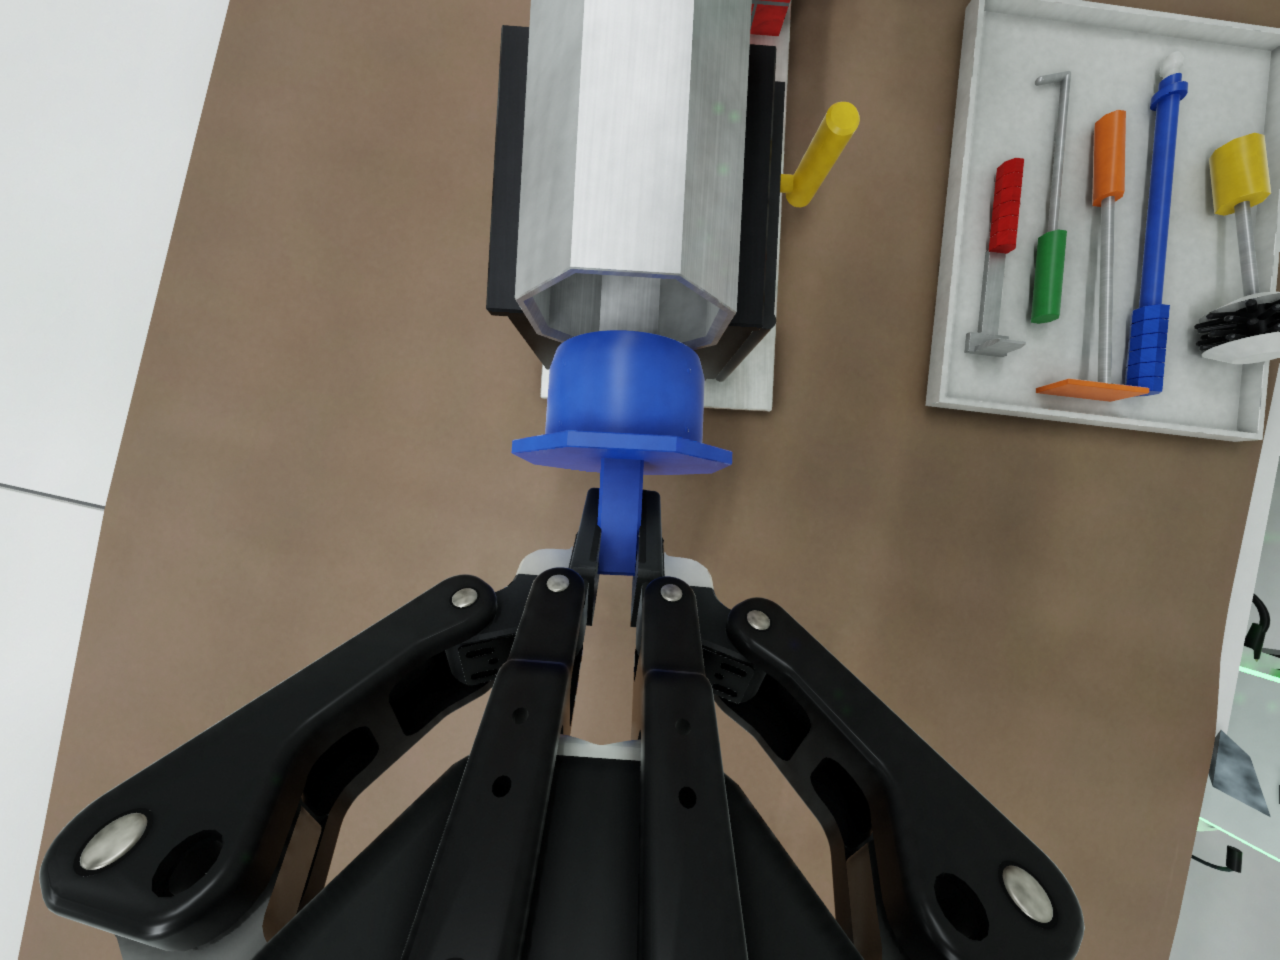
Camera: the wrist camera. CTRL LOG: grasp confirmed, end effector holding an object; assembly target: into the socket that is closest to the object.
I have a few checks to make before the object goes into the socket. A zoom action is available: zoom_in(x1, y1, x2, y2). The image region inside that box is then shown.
zoom_in(390, 260, 870, 740)
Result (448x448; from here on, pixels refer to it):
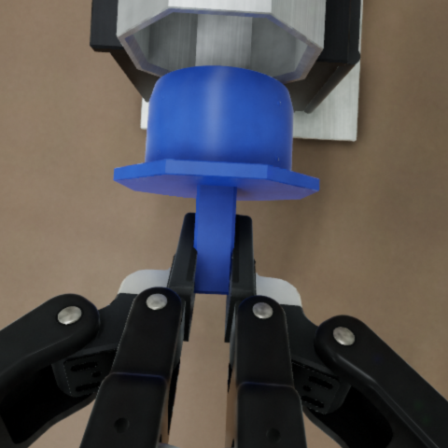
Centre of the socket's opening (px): (220, 60)
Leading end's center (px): (222, 95)
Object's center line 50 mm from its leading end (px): (214, 241)
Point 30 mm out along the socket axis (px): (216, 156)
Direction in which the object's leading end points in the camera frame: [0.05, -1.00, 0.08]
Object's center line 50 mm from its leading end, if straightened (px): (214, 241)
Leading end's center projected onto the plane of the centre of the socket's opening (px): (223, 73)
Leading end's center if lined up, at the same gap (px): (219, 84)
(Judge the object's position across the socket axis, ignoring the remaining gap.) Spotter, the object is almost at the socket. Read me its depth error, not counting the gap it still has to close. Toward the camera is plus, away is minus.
-11.2 mm
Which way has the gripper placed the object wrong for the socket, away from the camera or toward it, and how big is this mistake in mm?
Away from the camera, 11.2 mm.
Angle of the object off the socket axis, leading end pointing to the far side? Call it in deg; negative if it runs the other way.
3.9
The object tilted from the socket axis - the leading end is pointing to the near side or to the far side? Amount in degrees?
Far side, 3.9°
